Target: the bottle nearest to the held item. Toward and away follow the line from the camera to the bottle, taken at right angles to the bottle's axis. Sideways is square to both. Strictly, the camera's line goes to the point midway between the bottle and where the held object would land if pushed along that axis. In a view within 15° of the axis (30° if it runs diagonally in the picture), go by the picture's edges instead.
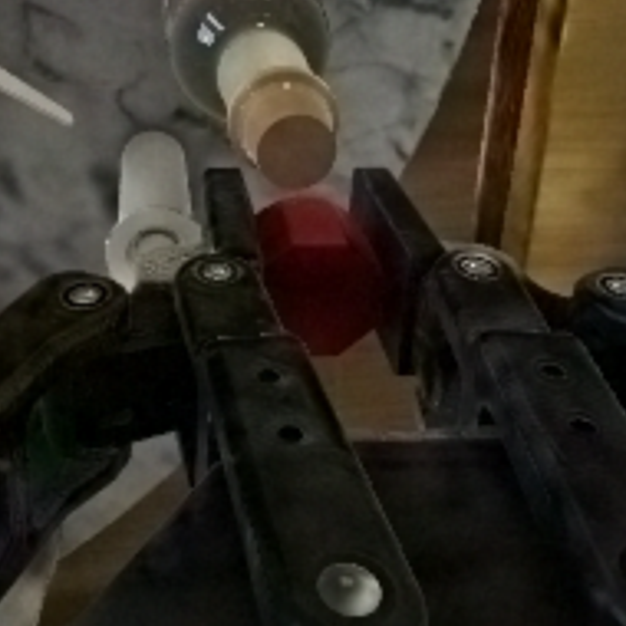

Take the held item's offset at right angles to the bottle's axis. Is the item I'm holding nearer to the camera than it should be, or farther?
It's farther than it should be.

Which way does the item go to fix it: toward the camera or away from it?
Toward the camera, 3.2 mm.

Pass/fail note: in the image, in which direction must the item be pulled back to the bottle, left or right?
Right

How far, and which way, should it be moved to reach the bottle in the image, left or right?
6.8 mm right

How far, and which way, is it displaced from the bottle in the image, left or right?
6.8 mm left

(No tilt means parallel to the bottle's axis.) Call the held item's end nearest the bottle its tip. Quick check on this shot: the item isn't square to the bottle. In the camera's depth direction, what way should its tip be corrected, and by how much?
Away from the camera, 5°

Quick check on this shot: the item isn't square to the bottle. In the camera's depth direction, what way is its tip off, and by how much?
Toward the camera, 5°
